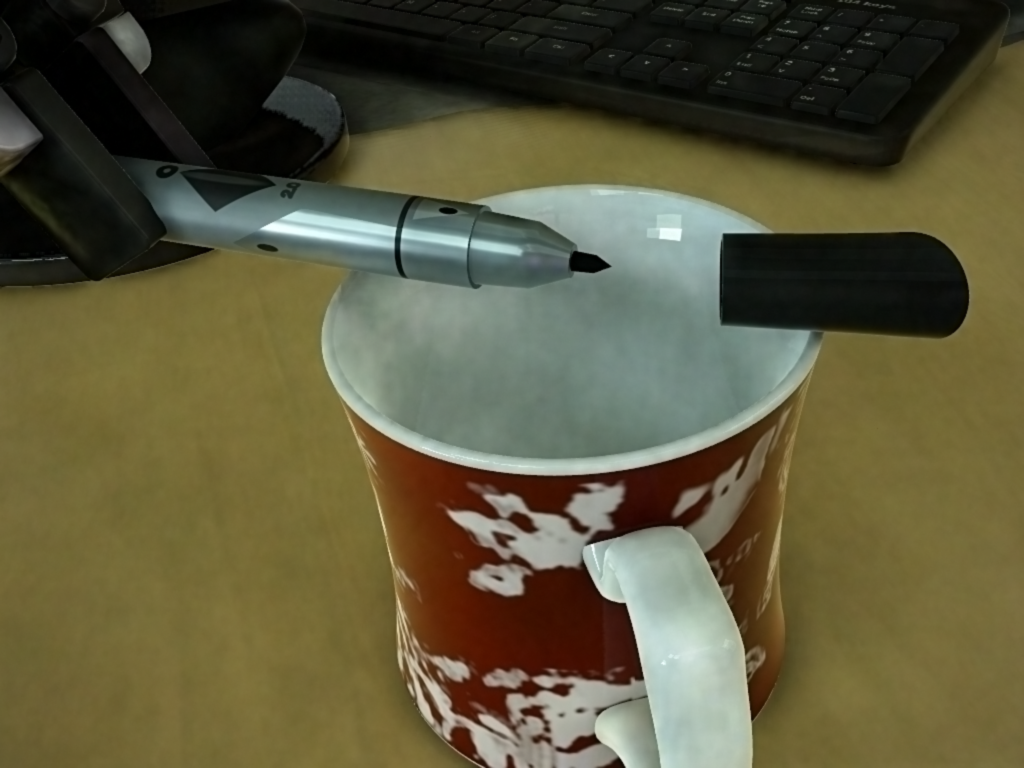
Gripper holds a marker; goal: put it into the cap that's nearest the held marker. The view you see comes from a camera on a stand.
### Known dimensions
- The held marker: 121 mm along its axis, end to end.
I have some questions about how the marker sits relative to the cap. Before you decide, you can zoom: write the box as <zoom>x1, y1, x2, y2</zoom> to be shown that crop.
<zoom>430, 150, 810, 530</zoom>
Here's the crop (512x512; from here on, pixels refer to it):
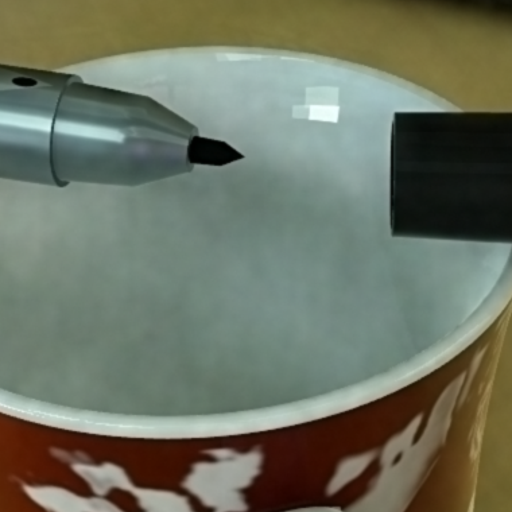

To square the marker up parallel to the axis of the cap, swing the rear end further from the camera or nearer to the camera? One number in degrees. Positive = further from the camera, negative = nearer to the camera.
-7

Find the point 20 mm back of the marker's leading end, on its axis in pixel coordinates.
(98, 135)

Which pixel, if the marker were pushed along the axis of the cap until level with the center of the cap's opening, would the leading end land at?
(393, 156)

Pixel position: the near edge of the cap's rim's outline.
(393, 175)

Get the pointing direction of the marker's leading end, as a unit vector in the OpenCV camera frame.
[0.95, 0.17, -0.27]

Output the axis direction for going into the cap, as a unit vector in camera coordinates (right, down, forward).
[0.98, 0.02, -0.18]

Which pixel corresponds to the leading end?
(245, 157)

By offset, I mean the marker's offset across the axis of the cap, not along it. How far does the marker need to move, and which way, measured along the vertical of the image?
2 mm toward the bottom

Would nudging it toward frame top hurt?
Yes

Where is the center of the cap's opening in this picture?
(392, 175)

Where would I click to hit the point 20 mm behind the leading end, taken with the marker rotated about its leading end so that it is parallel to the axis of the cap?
(92, 157)

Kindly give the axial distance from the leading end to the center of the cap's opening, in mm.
19

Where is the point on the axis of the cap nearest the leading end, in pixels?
(245, 175)
